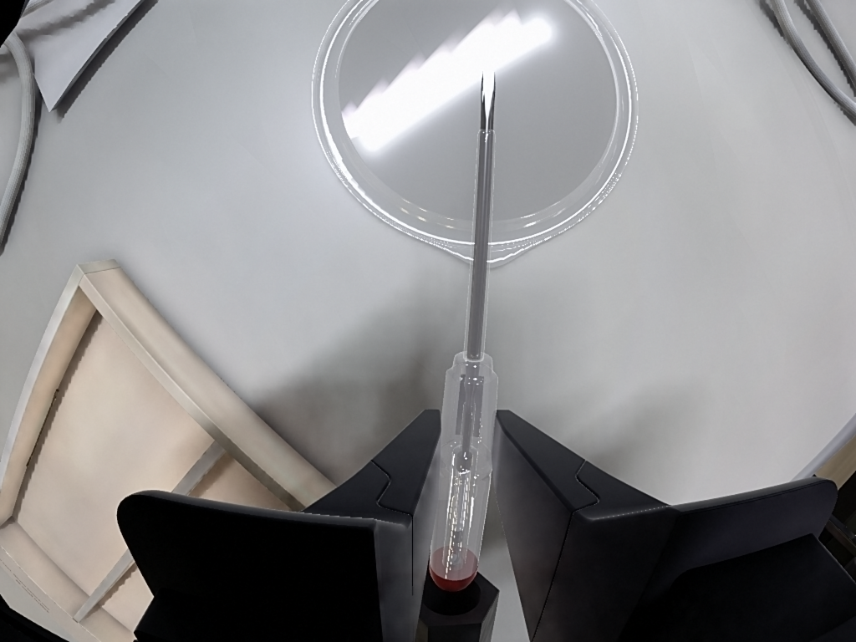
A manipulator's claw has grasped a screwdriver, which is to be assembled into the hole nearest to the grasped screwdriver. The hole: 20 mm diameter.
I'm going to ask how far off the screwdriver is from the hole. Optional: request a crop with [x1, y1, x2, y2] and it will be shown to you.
[310, 412, 540, 642]
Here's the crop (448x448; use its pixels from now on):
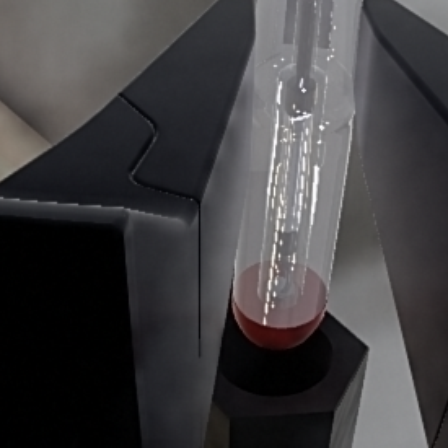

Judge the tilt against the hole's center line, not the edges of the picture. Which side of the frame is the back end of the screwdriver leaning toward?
Right

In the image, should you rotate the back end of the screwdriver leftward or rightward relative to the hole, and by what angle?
Leftward, 1.7°

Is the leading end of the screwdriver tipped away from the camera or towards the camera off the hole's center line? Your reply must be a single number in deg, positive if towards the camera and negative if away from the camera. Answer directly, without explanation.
-5.0
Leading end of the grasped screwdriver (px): [276, 324]
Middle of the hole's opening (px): [273, 353]
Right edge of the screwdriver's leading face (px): [314, 327]
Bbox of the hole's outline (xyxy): [214, 313, 332, 396]
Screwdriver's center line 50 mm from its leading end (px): [301, 88]
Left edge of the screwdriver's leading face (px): [238, 322]
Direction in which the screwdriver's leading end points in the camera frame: [-0.03, 0.95, 0.30]
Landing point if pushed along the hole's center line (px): [274, 351]
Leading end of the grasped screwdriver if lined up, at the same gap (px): [275, 326]
